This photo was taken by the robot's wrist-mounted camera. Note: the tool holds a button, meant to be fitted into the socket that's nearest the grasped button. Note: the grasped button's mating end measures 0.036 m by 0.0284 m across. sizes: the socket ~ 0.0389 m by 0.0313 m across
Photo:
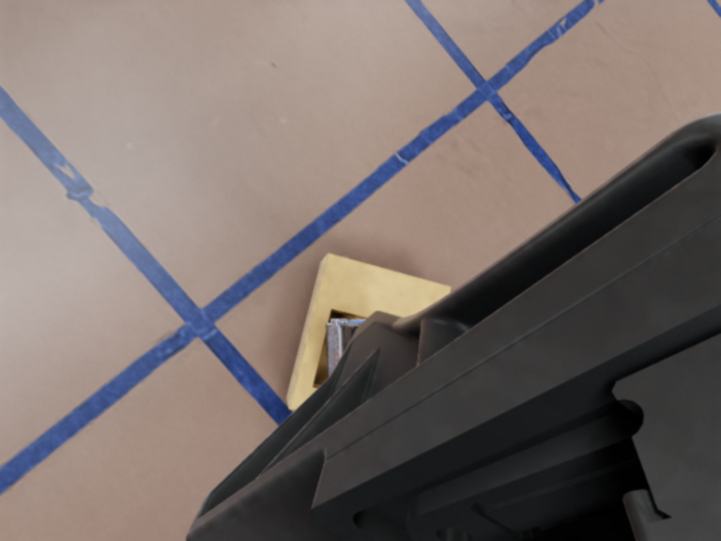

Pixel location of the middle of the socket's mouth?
(352, 354)
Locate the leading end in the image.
(354, 354)
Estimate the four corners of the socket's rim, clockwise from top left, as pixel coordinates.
(331, 308), (389, 323), (373, 399), (312, 387)
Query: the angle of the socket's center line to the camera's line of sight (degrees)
13
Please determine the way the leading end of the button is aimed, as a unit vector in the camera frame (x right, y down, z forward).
[-0.34, 0.10, 0.94]
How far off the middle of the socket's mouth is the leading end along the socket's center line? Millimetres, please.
Hard to tell when looking along the axis: about 0 to 16 mm. A side view would help.
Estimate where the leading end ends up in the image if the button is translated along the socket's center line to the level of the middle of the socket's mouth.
(352, 353)
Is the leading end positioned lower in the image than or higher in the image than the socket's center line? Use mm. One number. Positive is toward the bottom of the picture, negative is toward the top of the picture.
-0.5
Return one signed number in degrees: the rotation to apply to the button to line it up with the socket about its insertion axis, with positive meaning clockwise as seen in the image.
16
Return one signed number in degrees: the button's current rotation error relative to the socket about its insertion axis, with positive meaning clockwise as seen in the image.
-16
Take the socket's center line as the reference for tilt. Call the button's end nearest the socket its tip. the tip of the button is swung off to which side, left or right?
left
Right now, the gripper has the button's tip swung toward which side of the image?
Left
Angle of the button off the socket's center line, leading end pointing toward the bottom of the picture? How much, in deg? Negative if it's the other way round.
-2
